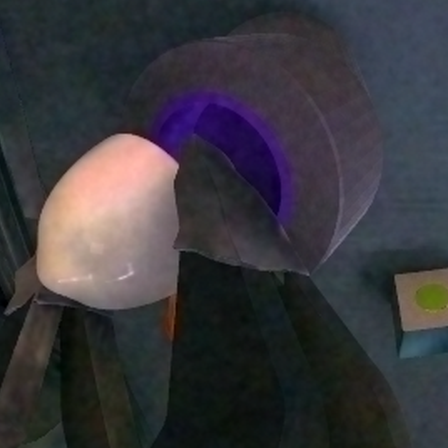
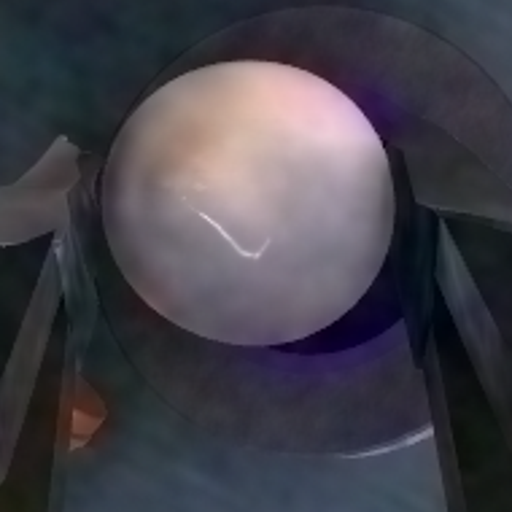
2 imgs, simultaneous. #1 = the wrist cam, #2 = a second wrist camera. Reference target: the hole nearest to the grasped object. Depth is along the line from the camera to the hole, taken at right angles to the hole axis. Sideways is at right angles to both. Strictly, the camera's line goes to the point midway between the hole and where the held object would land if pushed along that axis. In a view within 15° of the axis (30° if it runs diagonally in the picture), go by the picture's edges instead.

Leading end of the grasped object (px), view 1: (152, 208)
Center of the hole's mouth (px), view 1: (211, 178)
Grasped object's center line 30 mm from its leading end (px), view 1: (48, 274)
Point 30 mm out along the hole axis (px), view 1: (127, 220)
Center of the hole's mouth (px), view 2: (310, 222)
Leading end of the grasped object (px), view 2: (259, 204)
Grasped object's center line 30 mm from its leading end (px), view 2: (180, 185)
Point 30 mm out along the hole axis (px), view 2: (278, 181)
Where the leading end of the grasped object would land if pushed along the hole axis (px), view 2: (280, 226)
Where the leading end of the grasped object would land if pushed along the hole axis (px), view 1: (199, 185)

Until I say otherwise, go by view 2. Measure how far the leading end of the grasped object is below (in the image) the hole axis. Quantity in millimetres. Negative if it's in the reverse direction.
0.5

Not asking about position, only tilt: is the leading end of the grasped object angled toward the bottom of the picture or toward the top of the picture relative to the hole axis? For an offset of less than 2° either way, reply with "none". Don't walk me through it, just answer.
Up

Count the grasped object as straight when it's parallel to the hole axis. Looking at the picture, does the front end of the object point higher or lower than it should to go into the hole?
higher

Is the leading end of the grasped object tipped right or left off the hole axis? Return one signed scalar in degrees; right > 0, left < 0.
8

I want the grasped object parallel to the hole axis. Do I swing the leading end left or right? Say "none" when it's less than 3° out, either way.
Left

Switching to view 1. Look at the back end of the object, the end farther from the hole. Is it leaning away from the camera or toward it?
Away
